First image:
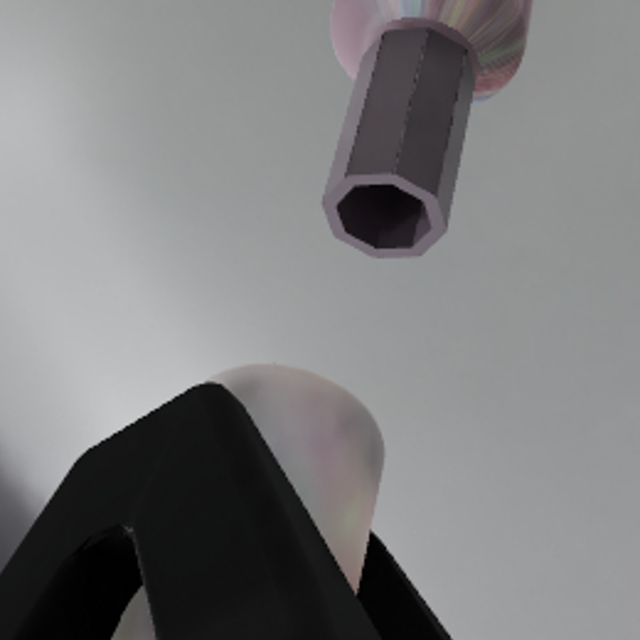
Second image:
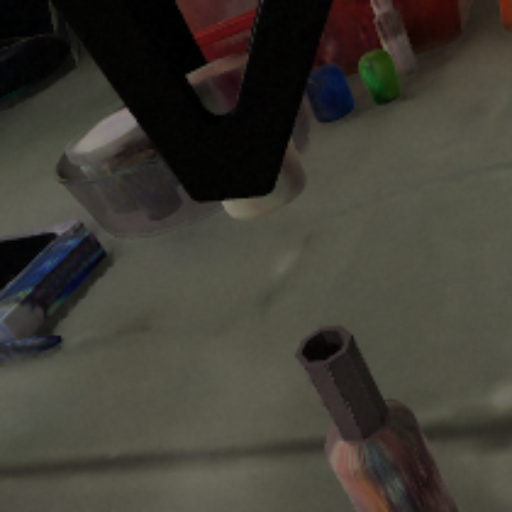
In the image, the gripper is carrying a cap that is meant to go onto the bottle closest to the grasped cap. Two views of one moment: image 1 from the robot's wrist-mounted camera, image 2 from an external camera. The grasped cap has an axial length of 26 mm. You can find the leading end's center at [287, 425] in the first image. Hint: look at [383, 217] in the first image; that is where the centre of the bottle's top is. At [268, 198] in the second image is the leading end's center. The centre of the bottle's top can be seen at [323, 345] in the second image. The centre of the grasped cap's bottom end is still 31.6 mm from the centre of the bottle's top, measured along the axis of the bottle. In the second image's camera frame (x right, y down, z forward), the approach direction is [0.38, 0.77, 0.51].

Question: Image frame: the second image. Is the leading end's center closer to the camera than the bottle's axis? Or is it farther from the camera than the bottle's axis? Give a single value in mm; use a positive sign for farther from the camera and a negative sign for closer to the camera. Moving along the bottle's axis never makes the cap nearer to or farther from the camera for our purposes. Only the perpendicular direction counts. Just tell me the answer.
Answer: 7.0
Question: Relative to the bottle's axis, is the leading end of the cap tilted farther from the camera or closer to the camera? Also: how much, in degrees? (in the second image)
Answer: Closer, 2.2°
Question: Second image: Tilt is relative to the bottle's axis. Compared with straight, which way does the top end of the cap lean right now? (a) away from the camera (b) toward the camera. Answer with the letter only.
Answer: a
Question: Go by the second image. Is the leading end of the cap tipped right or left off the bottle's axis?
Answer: Left
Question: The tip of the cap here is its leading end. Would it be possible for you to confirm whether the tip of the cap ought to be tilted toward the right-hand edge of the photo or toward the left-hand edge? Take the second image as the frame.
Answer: It ought to be tilted toward the right-hand edge.
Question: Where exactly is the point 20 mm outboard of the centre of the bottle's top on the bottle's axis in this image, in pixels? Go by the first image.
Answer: [346, 373]
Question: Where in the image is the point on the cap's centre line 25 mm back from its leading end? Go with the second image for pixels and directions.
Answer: [213, 75]
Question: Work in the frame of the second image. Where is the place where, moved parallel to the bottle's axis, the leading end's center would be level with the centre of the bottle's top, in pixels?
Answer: [329, 320]
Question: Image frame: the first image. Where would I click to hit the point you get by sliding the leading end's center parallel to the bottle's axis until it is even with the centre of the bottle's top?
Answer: [356, 161]
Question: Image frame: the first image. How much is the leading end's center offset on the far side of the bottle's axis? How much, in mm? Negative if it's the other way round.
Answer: -6.9
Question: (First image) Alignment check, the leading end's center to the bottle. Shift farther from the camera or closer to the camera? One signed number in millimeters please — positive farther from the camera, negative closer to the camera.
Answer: 6.9
